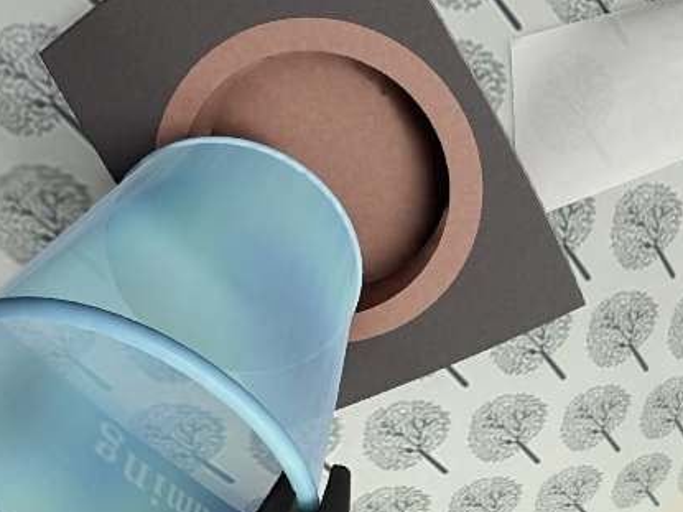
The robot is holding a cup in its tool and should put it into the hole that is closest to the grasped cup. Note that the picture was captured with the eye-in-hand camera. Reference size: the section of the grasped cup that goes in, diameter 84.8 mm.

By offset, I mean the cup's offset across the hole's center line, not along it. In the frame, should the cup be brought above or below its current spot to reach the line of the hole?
Above
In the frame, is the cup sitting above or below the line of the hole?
Below
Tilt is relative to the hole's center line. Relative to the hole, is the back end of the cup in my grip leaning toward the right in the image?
Yes
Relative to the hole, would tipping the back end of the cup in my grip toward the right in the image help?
No
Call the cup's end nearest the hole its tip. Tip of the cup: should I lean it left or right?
Right.
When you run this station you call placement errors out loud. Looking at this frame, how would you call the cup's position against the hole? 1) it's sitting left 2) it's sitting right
1
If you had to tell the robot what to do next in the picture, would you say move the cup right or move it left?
I'd say move it right.
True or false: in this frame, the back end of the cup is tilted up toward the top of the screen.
False
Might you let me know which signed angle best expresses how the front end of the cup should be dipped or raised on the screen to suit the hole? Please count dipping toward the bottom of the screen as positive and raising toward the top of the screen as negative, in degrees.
+7°
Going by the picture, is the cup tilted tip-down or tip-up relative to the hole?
tip-up
